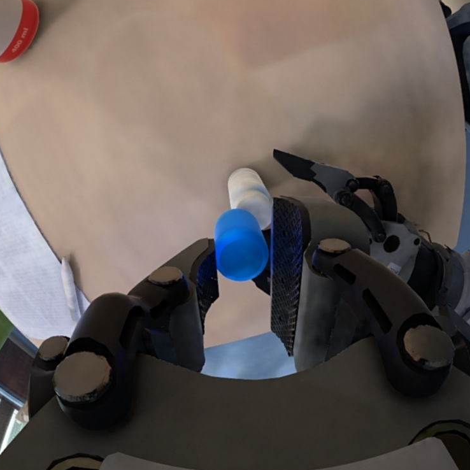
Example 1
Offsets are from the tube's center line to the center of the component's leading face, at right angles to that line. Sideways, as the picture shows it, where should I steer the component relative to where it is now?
Further right

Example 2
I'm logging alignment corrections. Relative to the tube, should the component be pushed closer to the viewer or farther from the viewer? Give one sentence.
It should be pushed closer to the viewer.

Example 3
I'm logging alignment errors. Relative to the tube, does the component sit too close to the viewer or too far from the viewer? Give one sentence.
It sits too far from the viewer.

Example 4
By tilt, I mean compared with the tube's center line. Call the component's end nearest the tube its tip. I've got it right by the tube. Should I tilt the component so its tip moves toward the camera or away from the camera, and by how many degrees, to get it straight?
Tip toward the camera, 8°

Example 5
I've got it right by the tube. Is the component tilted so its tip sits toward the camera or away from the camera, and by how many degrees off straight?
Tip away from the camera, 8°
